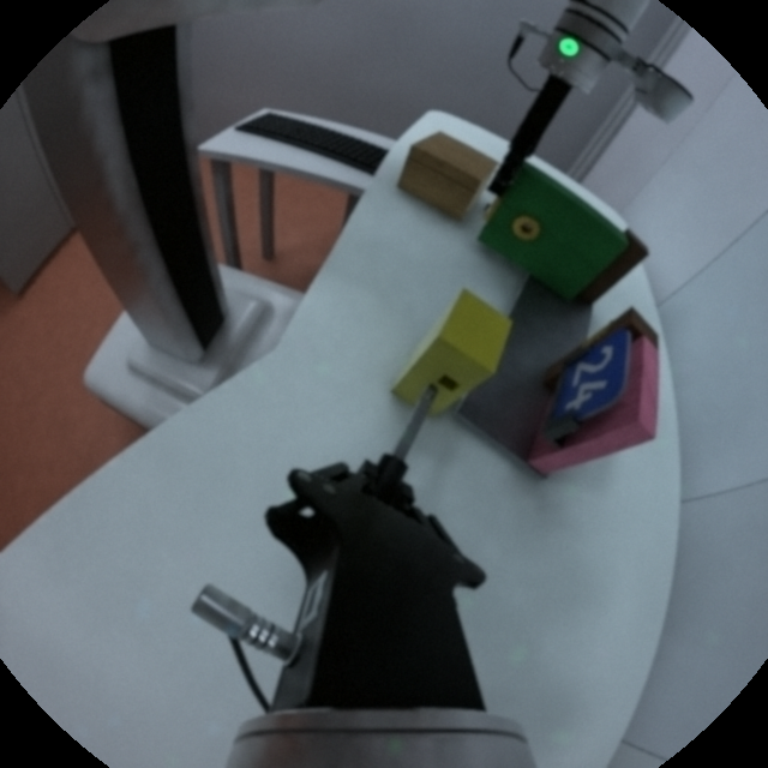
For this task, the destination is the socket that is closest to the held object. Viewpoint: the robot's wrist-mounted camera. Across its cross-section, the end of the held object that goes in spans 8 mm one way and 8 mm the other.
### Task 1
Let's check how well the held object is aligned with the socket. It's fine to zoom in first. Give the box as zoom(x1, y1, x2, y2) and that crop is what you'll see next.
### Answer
zoom(380, 330, 500, 450)
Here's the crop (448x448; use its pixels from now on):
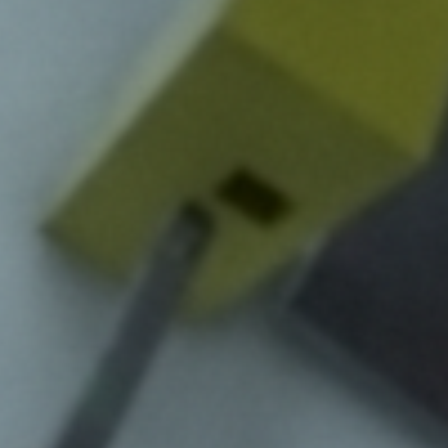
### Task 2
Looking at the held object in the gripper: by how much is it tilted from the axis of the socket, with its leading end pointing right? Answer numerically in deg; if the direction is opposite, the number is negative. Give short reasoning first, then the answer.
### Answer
Leading end at x=197, y=209
30 mm back along its center line: x=128, y=347
If it were straight, that would be at x=126, y=348
The difference has a component of 1.1 px right
At about 6.05 px/mm, that's 1.1 / 6.05 = 0.2 mm
Its tail end leans asin(0.2 / 30) = 0° that way
Answer: 0
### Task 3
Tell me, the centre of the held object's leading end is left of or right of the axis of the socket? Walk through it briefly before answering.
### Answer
Leading end at x=197, y=209, socket at x=255, y=199
Gap along the axis ≈ 7.3 mm
Pushed straight in, it lands at x=212, y=177
Its miss has a component of 47.8 px left
Scale that way ≈ 5.55 px/mm
Offset = 47.8 / 5.55 = 8.6 mm
Answer: left
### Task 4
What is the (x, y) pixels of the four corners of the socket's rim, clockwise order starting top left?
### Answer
x=208, y=193, x=240, y=165, x=303, y=206, x=268, y=232
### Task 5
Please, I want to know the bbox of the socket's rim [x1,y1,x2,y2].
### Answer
[208, 165, 303, 232]
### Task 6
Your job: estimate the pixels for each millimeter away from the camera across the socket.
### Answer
3.0
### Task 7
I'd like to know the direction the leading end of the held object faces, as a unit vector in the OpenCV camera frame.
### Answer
[0.45, -0.75, 0.48]
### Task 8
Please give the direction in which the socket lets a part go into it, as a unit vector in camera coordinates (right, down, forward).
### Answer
[0.46, -0.76, 0.45]
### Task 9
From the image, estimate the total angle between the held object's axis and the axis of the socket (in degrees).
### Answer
2 degrees
